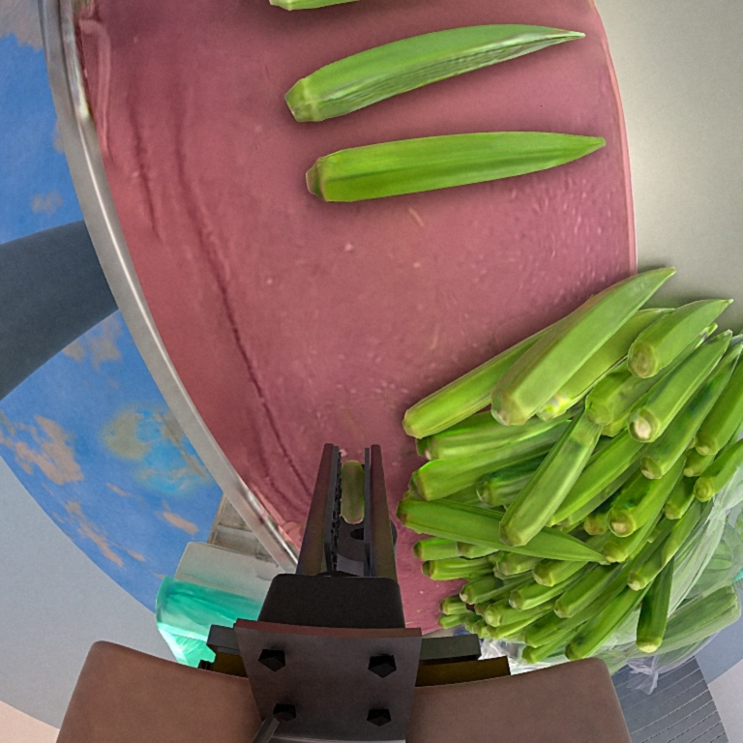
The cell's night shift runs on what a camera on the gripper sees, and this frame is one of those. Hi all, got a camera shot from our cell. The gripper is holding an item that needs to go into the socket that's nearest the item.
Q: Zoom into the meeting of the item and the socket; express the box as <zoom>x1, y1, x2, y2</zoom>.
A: <zoom>270, 470, 420, 620</zoom>
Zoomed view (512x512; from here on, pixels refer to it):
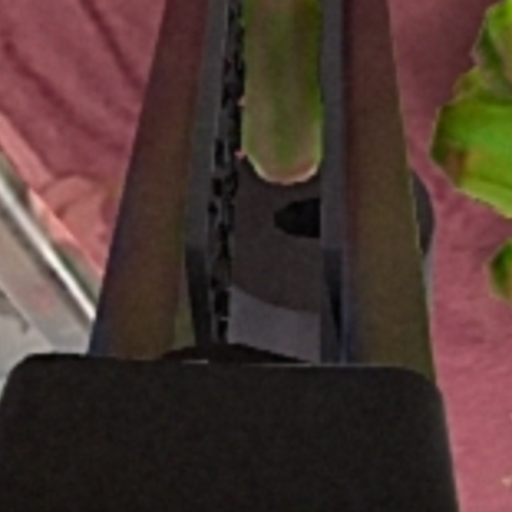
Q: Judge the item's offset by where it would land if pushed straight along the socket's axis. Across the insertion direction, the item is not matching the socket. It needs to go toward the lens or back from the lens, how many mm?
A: Back from the lens, 8.0 mm.
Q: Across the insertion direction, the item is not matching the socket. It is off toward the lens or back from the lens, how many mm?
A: Toward the lens, 8.0 mm.
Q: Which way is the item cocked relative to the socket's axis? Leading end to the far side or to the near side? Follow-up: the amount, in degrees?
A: 13 degrees to the near side
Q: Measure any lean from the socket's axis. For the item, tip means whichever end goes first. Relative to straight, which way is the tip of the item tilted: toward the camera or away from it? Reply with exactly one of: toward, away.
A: toward
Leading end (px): [287, 170]
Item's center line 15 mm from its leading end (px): [279, 83]
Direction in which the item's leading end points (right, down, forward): [0.04, 0.96, 0.28]
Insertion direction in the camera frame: [0.03, 0.88, 0.48]
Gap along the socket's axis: 23.0 mm
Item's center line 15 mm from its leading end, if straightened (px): [280, 100]
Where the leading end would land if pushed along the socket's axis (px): [296, 261]
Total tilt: 13 degrees
